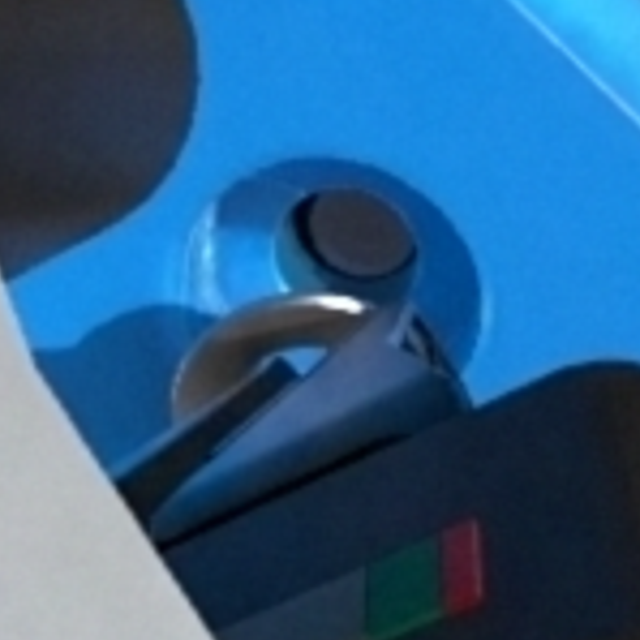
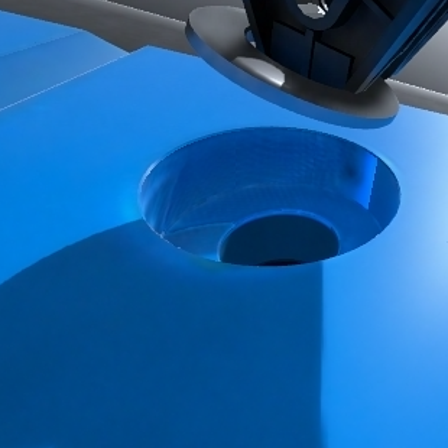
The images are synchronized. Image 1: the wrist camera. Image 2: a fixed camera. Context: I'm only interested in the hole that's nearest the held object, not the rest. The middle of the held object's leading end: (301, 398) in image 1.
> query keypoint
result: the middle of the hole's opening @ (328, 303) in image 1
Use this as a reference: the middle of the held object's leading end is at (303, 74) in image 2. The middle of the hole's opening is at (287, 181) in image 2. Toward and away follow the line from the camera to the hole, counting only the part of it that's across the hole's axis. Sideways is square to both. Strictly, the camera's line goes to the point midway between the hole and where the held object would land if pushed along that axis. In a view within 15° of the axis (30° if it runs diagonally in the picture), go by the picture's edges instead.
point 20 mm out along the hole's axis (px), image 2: (295, 79)
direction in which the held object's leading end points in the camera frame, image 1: [-0.17, -0.55, 0.81]
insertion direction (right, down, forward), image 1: [0.10, -0.47, 0.88]
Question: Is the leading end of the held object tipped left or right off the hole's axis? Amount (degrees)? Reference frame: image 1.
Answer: 17° left
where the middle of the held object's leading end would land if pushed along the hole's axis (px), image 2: (294, 187)
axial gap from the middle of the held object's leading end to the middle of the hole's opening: 22 mm
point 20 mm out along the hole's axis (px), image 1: (301, 375)
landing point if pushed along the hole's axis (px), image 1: (330, 317)
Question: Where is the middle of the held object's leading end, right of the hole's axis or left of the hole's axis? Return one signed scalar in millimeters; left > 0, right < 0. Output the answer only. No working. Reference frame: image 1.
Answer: -1
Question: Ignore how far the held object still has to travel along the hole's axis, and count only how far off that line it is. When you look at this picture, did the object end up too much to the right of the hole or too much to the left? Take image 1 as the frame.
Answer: right
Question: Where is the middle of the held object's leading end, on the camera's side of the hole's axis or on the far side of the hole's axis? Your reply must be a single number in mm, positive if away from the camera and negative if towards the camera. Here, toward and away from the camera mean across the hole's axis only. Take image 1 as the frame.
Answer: +2
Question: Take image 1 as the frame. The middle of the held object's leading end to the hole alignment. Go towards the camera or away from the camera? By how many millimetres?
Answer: 2 mm towards
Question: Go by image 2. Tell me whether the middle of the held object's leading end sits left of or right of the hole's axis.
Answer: right
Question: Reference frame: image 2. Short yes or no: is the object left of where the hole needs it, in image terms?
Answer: No
